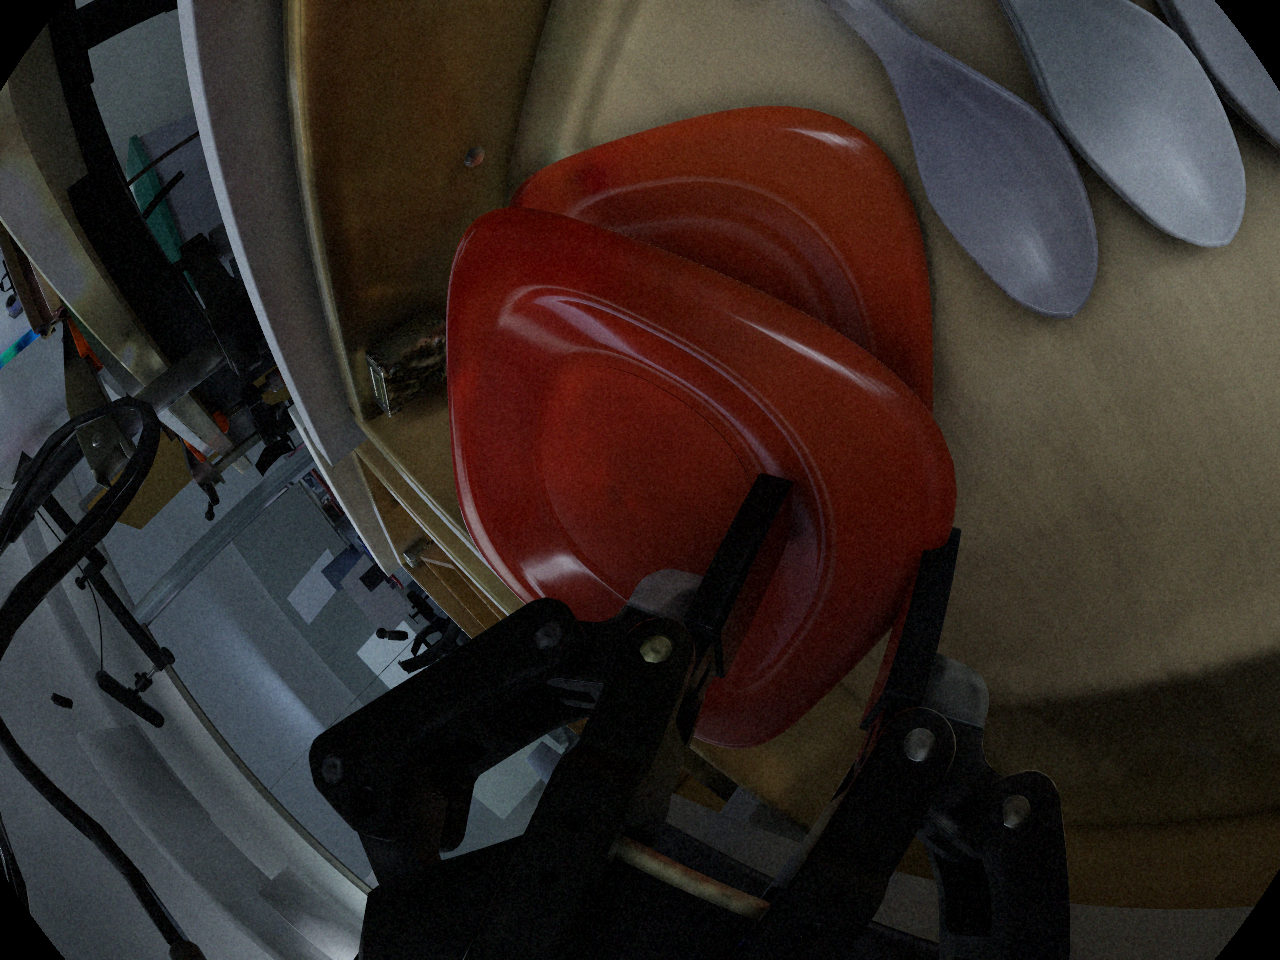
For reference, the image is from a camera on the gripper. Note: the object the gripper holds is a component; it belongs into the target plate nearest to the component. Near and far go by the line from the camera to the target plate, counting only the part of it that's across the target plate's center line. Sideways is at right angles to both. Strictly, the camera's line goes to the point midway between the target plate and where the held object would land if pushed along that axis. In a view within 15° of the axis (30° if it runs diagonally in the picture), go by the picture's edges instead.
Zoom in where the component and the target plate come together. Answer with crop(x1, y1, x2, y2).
crop(290, 0, 1080, 790)
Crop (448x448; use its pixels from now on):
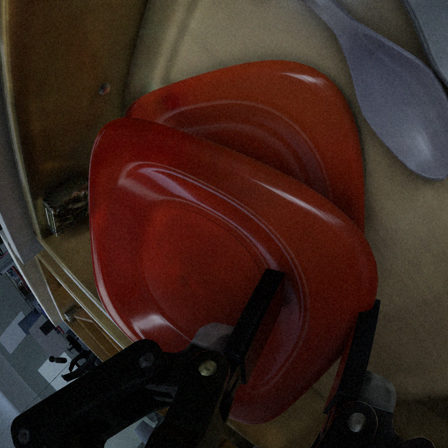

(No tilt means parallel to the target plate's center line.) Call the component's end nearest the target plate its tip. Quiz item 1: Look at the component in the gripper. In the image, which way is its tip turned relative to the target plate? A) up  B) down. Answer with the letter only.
B

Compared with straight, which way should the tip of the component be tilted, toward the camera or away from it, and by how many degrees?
Toward the camera, 11°

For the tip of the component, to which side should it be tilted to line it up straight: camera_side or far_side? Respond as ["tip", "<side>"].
["tip", "camera_side"]

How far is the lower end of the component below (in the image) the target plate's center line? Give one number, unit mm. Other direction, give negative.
17

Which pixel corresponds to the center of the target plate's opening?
(228, 209)

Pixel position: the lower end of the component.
(196, 283)

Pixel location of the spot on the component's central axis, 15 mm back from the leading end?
(177, 297)

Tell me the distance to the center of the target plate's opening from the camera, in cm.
17.5 cm

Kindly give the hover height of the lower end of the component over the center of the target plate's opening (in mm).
47 mm

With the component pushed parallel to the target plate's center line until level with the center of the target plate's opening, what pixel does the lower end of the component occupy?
(244, 233)

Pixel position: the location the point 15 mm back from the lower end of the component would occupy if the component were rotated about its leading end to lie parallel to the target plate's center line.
(177, 302)
